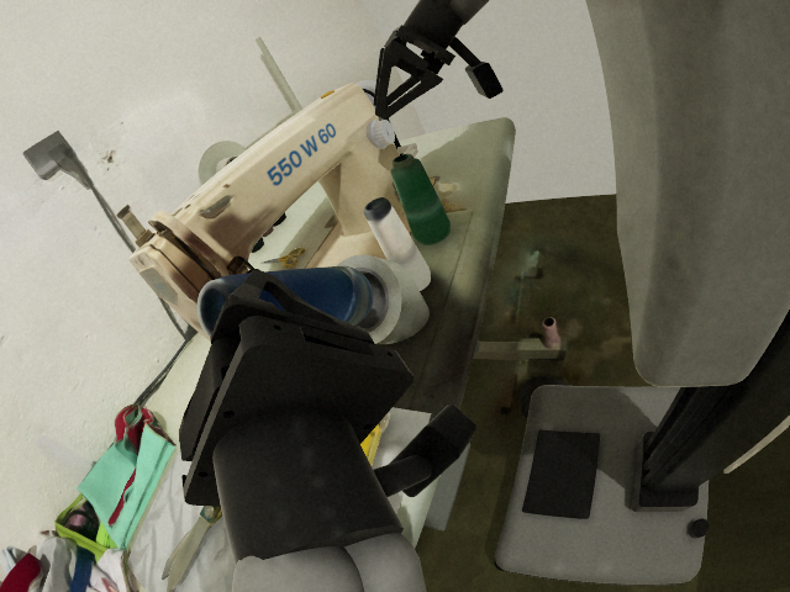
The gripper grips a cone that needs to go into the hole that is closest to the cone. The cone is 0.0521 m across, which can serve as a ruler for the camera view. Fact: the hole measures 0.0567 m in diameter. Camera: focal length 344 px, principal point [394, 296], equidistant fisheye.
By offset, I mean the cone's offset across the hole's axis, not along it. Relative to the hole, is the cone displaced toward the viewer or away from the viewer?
Toward the viewer

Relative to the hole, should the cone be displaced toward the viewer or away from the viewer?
Away from the viewer

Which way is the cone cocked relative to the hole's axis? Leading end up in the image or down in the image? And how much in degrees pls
up, 4°

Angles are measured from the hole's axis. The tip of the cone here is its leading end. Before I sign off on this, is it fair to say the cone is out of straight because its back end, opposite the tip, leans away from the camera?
No
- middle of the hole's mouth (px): [359, 300]
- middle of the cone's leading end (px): [349, 296]
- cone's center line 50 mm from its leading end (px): [316, 299]
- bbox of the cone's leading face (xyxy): [327, 269, 373, 322]
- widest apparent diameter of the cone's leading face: 53 px
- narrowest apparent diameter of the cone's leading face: 46 px
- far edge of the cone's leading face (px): [327, 295]
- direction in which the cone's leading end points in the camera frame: [0.37, -0.05, 0.93]
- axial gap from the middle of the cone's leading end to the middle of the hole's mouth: 0.0277 m
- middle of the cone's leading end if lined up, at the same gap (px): [343, 300]
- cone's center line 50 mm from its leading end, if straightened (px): [314, 294]
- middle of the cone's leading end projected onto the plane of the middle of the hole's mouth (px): [365, 296]
